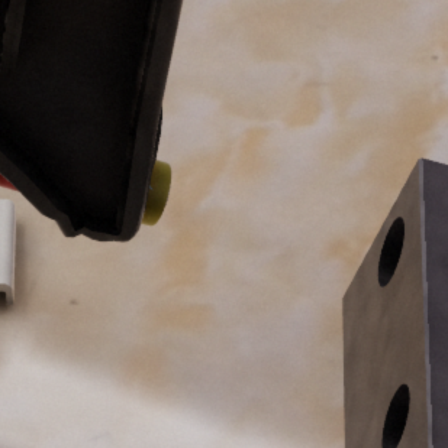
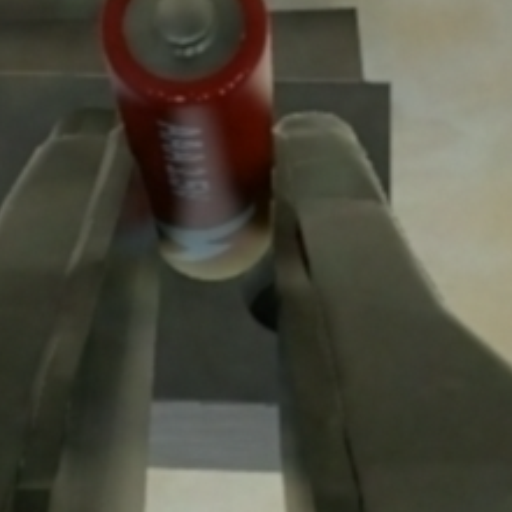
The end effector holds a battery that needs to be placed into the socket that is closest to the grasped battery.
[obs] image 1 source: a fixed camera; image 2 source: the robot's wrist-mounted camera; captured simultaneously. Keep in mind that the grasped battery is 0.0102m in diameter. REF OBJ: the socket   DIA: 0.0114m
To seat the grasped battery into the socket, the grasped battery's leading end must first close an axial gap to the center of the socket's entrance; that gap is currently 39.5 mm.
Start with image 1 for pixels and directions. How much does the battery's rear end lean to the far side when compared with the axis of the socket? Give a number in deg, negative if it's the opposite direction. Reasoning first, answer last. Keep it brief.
If it were straight, the battery would be seen about 77° from end-on
It's seen about 78° from end-on
Its rear end leans 78 - 77 = 1° to the far side, so its leading end points to the near side
So: 1
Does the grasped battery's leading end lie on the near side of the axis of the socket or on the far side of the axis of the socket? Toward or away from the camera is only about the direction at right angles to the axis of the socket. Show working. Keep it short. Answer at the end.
Image 1: leading end at (163, 195), socket at (391, 252)
Image 2: leading end at (212, 219), socket at (295, 279)
Let g be the gap along the axis, d the offset away from image 1's camera, and s the offset downward in image 1
s ≈ 0.8 mm
In image 1 it looks 35.9 mm out along the axis: 0.96 g + 0.27 d = 35.9
In image 2 it looks -6.6 mm across the axis (right is positive): 0.77 d - 0.64 s = -6.6
Solving: g = 39.6 mm, d = -7.9 mm
So: near side
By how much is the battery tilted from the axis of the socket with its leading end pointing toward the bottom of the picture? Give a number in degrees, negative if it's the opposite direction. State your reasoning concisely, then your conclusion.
Leading end at (163, 195)
10 mm back along its center line: (101, 179)
If it were straight, that would be at (102, 179)
The difference has a component of 0.2 px toward the bottom of the picture
At about 6.53 px/mm, that's 0.2 / 6.53 = 0.0 mm
Its rear end leans asin(0.0 / 10) = 0° that way
So: 0
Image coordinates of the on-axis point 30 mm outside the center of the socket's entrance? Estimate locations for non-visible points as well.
(211, 203)
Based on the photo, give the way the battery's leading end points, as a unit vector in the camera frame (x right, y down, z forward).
[0.94, 0.26, 0.23]
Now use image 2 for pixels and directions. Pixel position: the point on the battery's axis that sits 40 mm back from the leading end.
(186, 41)
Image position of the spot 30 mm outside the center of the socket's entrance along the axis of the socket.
(294, 196)
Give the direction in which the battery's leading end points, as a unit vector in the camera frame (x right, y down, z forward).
[0.05, 0.43, 0.90]
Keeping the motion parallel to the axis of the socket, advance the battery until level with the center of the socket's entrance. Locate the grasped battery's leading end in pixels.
(230, 325)
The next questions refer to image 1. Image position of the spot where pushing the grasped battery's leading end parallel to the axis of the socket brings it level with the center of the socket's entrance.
(403, 260)
